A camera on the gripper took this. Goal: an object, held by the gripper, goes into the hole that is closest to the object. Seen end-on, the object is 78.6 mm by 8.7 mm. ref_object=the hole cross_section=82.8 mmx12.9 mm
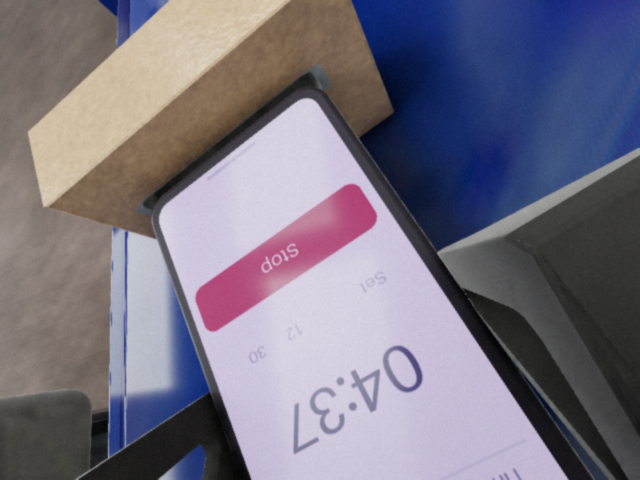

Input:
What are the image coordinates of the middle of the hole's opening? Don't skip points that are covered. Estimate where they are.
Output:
(230, 148)

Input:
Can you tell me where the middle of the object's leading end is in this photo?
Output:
(230, 149)

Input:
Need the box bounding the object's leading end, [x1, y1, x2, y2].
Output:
[156, 85, 309, 205]

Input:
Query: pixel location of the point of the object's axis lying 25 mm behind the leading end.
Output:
(256, 202)

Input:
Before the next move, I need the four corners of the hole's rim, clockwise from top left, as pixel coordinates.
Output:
(139, 205), (310, 69), (324, 90), (163, 214)

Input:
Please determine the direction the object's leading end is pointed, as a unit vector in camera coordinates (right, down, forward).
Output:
[-0.45, -0.81, 0.39]

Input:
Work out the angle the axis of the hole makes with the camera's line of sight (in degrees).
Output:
50

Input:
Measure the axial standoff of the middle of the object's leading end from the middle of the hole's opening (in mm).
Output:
6

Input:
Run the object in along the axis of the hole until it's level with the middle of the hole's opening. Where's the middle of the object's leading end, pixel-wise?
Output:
(224, 138)

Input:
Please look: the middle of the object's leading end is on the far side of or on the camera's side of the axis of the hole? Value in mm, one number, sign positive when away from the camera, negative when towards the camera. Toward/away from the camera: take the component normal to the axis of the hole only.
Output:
-6

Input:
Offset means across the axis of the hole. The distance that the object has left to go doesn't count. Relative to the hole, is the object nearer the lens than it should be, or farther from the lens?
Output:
Nearer
